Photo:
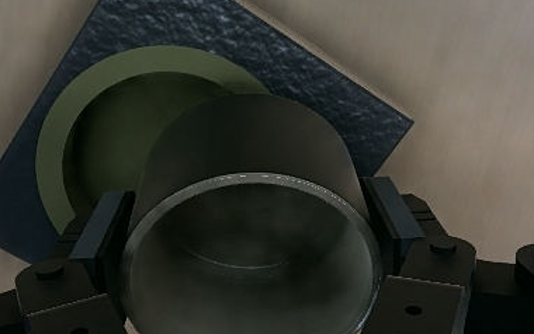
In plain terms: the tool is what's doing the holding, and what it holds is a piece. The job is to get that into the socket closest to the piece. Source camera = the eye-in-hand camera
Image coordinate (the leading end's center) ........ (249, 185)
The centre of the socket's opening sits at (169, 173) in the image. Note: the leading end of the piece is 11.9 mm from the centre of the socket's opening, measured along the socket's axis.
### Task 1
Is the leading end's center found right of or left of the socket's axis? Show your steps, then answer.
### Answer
Leading end at (249, 185), socket at (169, 173)
Gap along the axis ≈ 11.9 mm
Pushed straight in, it lands at (248, 169)
Its miss has a component of 77.7 px right
Scale that way ≈ 3.63 px/mm
Offset = 77.7 / 3.63 = 21.4 mm
So: right
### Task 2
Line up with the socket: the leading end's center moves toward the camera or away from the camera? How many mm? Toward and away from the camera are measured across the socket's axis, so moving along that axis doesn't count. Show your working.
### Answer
Leading end at (249, 185), socket at (169, 173)
Gap along the axis ≈ 11.9 mm
Pushed straight in, it lands at (248, 169)
Its miss has a component of 11.6 px toward the camera
Scale that way ≈ 3.35 px/mm
Offset = 11.6 / 3.35 = 3.5 mm
So: away, 3.5 mm
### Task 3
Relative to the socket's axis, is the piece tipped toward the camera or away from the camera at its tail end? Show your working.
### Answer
Leading end at (249, 185)
30 mm back along its center line: (251, 259)
If it were straight, that would be at (251, 238)
The difference has a component of 21.4 px away from the camera
At about 4.04 px/mm, that's 21.4 / 4.04 = 5.3 mm
Its tail end leans asin(5.3 / 30) = 10° that way, so its leading end points toward the camera
So: away
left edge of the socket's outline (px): (62, 163)
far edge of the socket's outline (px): (162, 266)
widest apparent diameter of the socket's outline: 213 px
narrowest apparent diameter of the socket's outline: 194 px
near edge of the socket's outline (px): (178, 72)
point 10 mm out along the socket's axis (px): (166, 187)
